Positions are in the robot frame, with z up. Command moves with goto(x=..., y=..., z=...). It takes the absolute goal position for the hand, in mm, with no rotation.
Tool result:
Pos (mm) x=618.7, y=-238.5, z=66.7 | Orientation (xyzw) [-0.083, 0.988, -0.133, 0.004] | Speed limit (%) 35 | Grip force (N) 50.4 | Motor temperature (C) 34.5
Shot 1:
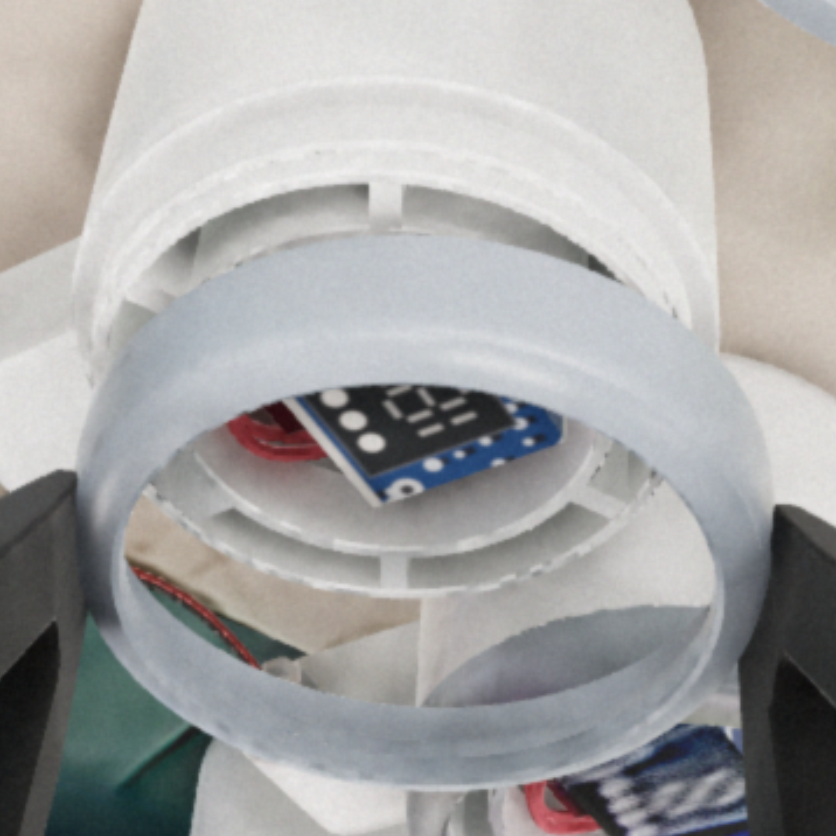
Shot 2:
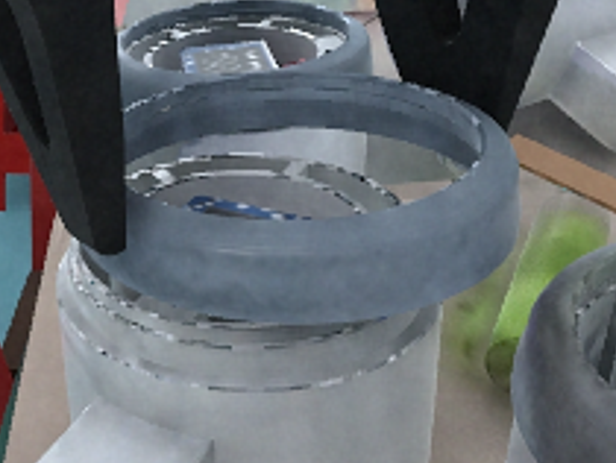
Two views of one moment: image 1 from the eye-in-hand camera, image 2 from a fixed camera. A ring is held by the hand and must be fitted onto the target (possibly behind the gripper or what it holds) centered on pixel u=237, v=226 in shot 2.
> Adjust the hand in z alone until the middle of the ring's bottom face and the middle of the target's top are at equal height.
goto(x=618.7, y=-238.5, z=61.4)
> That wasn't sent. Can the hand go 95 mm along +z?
goto(x=618.7, y=-238.5, z=161.7)
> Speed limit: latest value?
35%
